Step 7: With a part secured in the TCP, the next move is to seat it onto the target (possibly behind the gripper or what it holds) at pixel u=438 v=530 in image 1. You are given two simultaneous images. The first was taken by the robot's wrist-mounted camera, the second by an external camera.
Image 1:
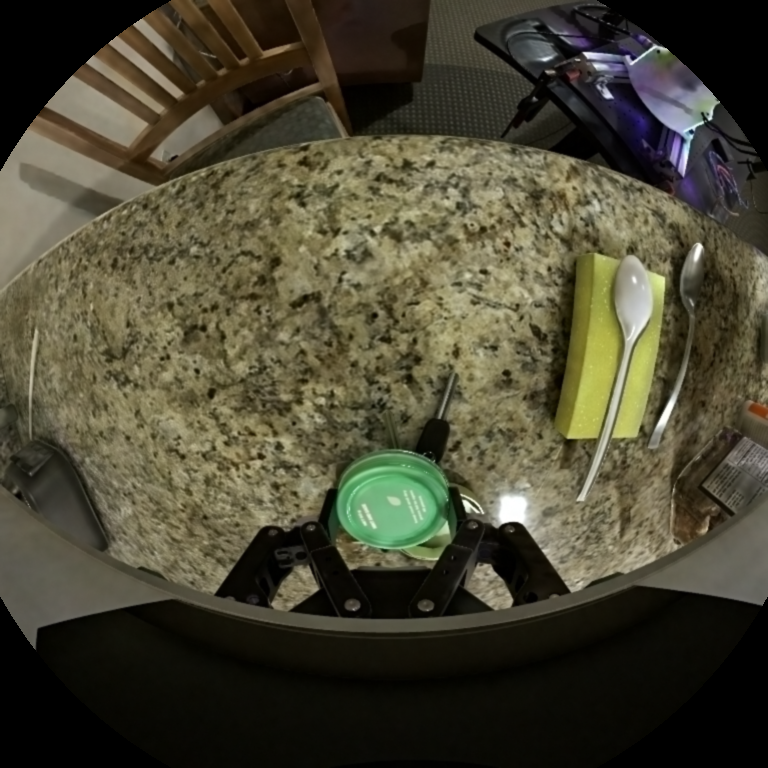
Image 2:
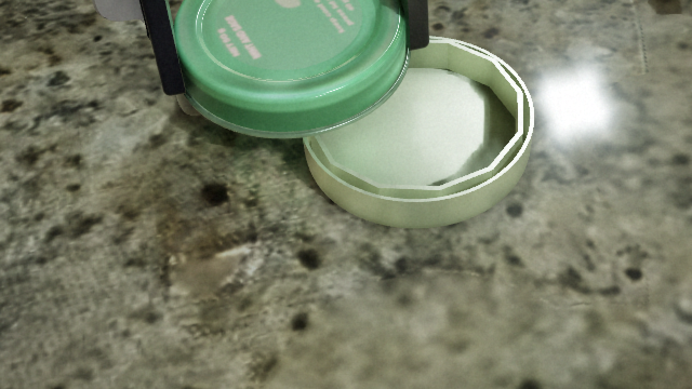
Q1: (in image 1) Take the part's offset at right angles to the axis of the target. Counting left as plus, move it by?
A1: -28.3 mm

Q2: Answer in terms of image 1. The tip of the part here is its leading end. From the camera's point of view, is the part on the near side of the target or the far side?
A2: The near side.

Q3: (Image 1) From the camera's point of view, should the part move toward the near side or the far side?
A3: Toward the far side.
